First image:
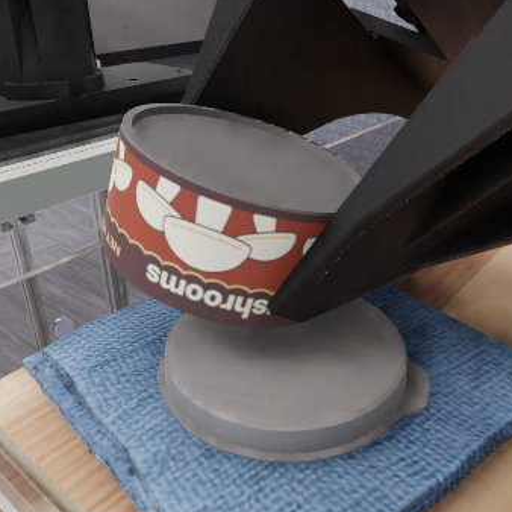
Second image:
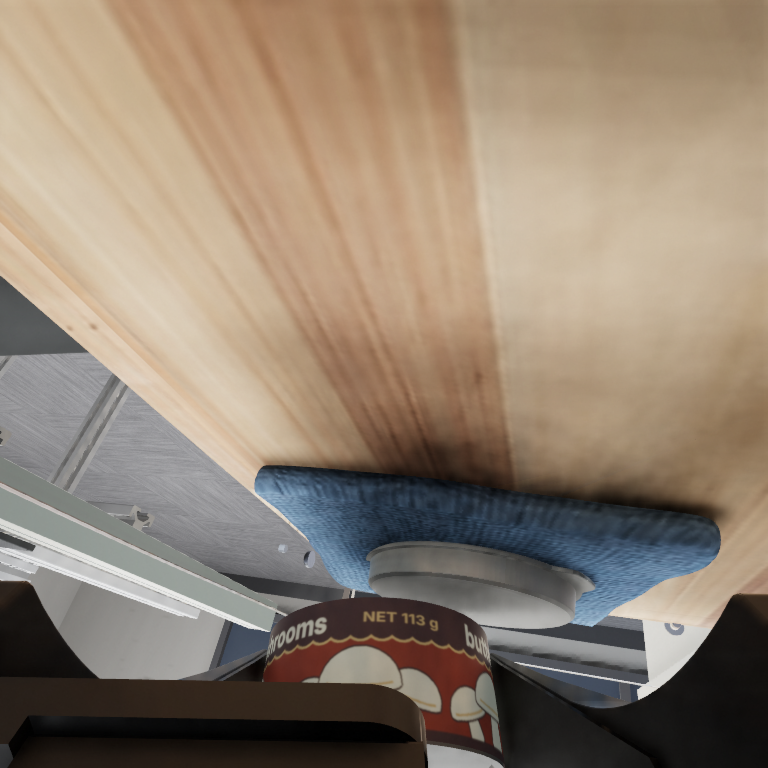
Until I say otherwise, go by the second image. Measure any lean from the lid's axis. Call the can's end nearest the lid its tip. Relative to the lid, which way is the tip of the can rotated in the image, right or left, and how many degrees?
Left, 10 degrees
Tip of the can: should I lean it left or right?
Right.
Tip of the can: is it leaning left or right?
Left.
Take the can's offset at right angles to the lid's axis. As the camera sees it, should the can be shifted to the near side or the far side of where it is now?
the near side
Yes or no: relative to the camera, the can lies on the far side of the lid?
Yes
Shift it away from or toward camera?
Toward
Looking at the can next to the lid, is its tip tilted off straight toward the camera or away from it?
Its tip is tilted off away from the camera.
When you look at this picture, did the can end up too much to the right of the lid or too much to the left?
left
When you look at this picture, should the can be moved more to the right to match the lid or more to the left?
right
